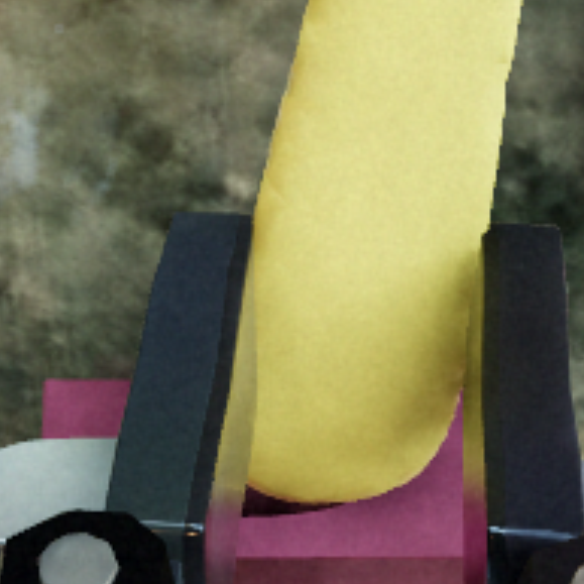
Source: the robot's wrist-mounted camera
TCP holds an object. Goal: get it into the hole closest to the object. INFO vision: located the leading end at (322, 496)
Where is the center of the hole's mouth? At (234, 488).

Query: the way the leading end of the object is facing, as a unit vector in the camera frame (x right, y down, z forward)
[-0.09, 0.63, 0.77]
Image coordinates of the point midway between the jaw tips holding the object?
(354, 313)
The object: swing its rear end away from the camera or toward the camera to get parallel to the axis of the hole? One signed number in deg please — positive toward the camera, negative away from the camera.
+13
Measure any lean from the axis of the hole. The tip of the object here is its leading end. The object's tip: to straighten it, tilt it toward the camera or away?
Away, by 13°.
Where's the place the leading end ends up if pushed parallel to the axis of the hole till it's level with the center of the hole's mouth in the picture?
(320, 501)
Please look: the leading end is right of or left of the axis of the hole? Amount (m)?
0.0088 m right
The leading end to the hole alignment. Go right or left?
Left
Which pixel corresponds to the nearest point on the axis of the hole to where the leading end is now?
(235, 483)
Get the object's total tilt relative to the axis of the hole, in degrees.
13
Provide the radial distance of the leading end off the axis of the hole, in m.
0.0088
